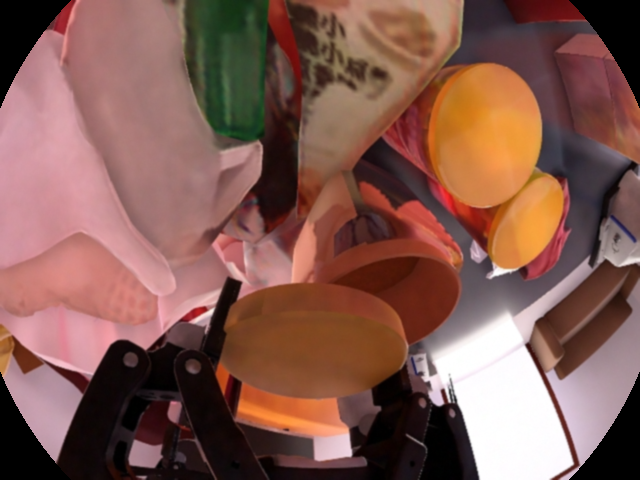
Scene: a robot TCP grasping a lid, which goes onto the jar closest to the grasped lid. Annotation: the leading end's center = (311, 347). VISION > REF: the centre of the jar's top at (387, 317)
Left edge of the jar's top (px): (307, 329)
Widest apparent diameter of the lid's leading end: 182 px
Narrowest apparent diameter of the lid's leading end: 98 px
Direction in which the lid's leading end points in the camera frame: [-0.01, -0.55, 0.83]
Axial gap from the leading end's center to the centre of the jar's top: 9.7 mm
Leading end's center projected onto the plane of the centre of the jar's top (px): (311, 329)

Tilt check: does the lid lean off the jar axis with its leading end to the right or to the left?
Right

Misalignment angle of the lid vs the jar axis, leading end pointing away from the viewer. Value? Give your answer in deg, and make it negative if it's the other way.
2

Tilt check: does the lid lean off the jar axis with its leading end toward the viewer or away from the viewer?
Away
